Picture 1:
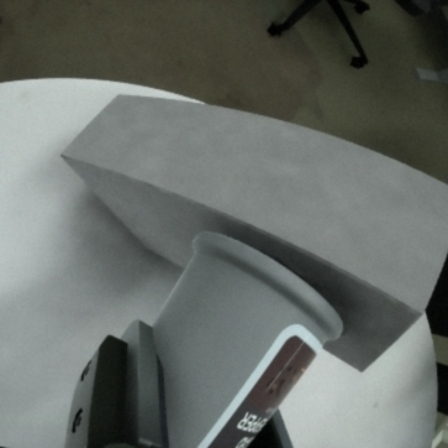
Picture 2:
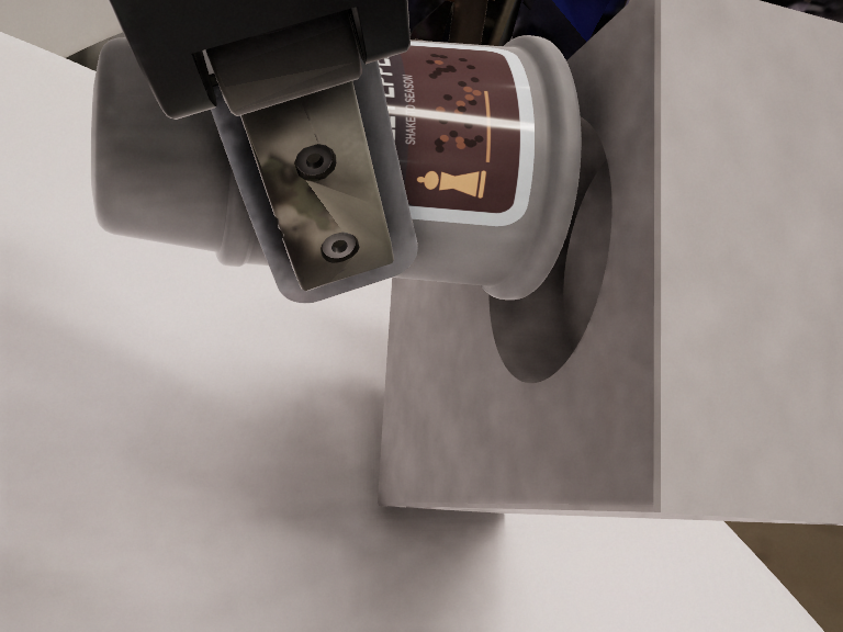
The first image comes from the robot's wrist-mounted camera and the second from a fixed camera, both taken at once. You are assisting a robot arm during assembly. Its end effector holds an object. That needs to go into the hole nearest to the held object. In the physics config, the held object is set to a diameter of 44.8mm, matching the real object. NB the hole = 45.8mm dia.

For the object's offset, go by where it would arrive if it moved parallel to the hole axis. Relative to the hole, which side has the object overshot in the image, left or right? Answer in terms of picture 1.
Left
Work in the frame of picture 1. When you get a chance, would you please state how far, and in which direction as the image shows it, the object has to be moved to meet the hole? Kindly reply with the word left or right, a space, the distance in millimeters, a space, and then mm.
right 5.0 mm
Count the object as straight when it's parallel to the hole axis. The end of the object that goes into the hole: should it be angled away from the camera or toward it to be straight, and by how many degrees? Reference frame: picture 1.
Away from the camera, 6°
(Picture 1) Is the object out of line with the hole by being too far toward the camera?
Yes
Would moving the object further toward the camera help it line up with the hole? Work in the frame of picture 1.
No
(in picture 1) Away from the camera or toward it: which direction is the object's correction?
Away from the camera.
